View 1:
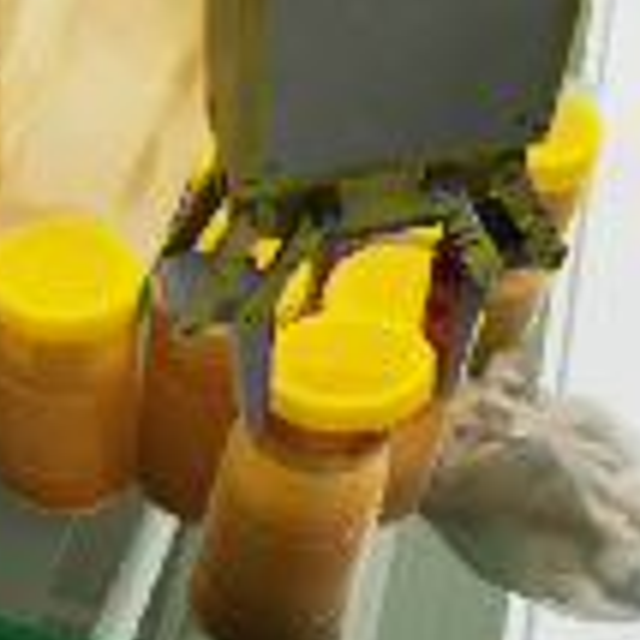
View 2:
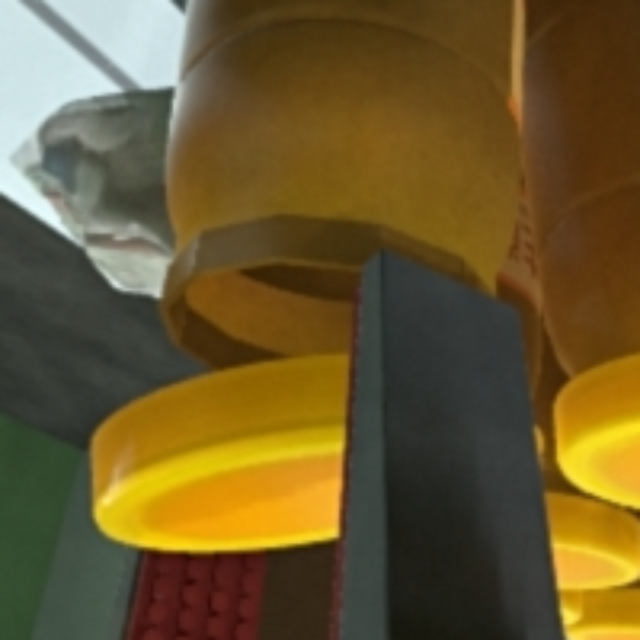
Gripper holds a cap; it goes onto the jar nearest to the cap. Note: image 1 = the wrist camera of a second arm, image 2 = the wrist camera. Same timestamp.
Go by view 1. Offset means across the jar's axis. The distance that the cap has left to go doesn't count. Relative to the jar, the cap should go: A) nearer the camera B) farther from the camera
A

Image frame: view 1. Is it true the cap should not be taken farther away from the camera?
Yes

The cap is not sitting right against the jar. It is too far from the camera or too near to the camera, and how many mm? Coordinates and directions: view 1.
Too far from the camera, by 2.8 mm.

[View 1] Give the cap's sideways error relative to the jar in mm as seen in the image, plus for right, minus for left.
+6.2 mm

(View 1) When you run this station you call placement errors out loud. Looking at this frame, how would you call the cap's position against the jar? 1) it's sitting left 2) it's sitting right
2

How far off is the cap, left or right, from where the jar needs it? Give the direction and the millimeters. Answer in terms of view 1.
6.2 mm right

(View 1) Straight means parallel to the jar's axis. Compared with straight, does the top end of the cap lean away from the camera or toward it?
away

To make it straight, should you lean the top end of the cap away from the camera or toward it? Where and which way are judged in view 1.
toward

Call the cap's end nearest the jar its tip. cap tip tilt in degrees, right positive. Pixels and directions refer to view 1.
12.0
